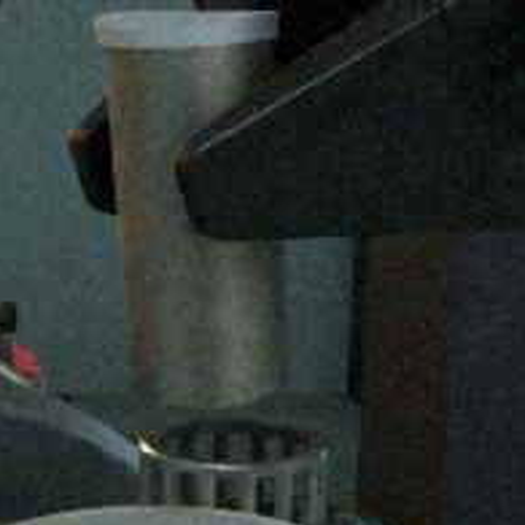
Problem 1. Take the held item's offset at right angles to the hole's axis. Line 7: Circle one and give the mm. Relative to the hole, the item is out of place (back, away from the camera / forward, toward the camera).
Forward, toward the camera, 6 mm

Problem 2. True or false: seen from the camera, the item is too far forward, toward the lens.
True

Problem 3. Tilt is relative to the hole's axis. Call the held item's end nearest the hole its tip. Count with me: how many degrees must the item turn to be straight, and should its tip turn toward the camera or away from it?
5 degrees, toward the camera.

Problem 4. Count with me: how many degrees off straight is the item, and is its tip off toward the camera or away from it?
5 degrees, away from the camera.

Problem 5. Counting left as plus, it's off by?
3 mm

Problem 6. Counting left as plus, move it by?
-3 mm

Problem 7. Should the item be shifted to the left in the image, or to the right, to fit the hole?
It should be shifted to the right.

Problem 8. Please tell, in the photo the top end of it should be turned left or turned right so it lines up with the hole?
right

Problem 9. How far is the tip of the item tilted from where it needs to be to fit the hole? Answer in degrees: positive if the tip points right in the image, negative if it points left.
+5°

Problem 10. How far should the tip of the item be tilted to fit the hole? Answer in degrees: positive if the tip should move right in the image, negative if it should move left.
-5°
